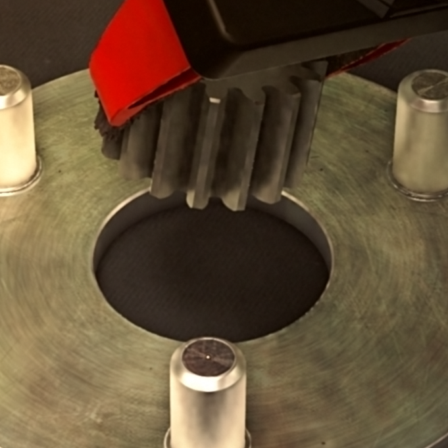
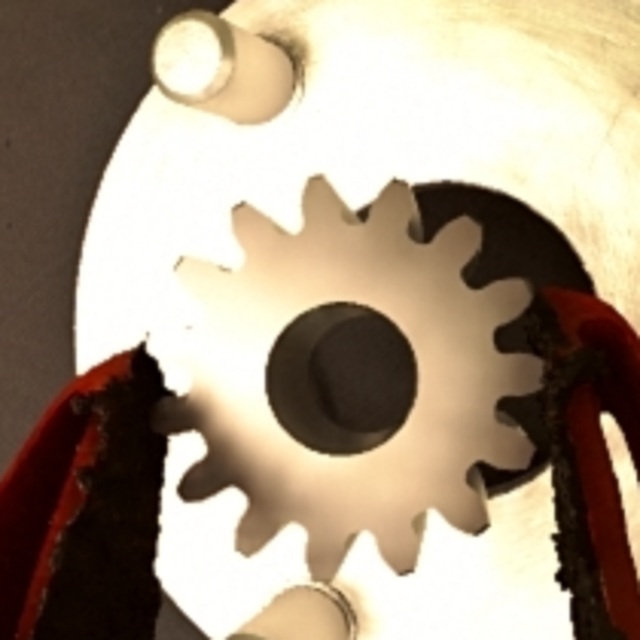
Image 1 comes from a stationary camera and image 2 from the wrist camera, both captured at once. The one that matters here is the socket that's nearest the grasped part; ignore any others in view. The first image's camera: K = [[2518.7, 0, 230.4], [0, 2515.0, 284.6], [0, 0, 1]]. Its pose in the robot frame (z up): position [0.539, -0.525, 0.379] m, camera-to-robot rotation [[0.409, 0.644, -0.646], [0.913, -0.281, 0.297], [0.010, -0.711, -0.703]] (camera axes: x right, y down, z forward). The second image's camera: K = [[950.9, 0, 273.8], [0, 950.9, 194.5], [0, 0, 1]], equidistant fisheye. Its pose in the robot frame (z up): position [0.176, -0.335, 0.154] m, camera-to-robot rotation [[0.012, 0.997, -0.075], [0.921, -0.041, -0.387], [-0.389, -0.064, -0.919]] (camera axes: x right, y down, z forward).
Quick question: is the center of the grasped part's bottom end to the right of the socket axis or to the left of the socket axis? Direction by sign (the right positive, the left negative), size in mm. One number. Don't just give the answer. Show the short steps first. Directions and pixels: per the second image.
Leading end at (366, 374), socket at (441, 344)
Gap along the axis ≈ 31.1 mm
Pushed straight in, it lands at (425, 351)
Its miss has a component of 16.2 px to the left
Scale that way ≈ 6.18 px/mm
Offset = 16.2 / 6.18 = 2.6 mm
So: -2.6
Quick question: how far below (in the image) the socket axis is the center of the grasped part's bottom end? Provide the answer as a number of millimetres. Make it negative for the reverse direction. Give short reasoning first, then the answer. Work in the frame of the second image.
Leading end at (366, 374), socket at (441, 344)
Gap along the axis ≈ 31.1 mm
Pushed straight in, it lands at (425, 351)
Its miss has a component of 7.0 px toward the bottom of the picture
Scale that way ≈ 6.33 px/mm
Offset = 7.0 / 6.33 = 1.1 mm
So: 1.1
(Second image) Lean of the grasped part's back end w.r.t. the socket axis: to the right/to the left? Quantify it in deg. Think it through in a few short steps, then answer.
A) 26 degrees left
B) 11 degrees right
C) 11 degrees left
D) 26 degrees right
Leading end at (366, 374)
20 mm back along its center line: (347, 378)
If it were straight, that would be at (310, 394)
The difference has a component of 35.1 px to the right
At about 8.89 px/mm, that's 35.1 / 8.89 = 3.9 mm
Its back end leans asin(3.9 / 20) = 11° that way, so its leading end points to the left
So: B
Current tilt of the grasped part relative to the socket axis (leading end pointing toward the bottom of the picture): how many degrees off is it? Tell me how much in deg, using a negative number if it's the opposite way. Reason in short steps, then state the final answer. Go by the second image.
Leading end at (366, 374)
20 mm back along its center line: (347, 378)
If it were straight, that would be at (310, 394)
The difference has a component of 17.9 px toward the top of the picture
At about 9.29 px/mm, that's 17.9 / 9.29 = 1.9 mm
Its back end leans asin(1.9 / 20) = 5° that way, so its leading end points toward the bottom of the picture
So: 5
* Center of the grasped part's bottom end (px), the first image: (203, 153)
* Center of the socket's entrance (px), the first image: (212, 257)
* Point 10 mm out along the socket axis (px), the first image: (212, 222)
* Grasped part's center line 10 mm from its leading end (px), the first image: (210, 111)
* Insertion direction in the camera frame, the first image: [-0.01, 0.71, 0.70]
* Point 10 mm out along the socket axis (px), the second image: (426, 350)
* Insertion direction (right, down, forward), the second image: [0.39, 0.06, 0.92]
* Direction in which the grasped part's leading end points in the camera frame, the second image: [0.20, 0.16, 0.97]
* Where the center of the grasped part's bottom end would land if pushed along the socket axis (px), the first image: (203, 263)
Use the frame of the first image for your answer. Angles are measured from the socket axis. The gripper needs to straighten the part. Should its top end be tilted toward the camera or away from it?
toward
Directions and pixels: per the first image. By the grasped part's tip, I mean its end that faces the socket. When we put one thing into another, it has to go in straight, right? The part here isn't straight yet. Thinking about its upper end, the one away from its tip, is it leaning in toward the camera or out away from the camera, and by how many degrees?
Out away from the camera, 10 degrees.
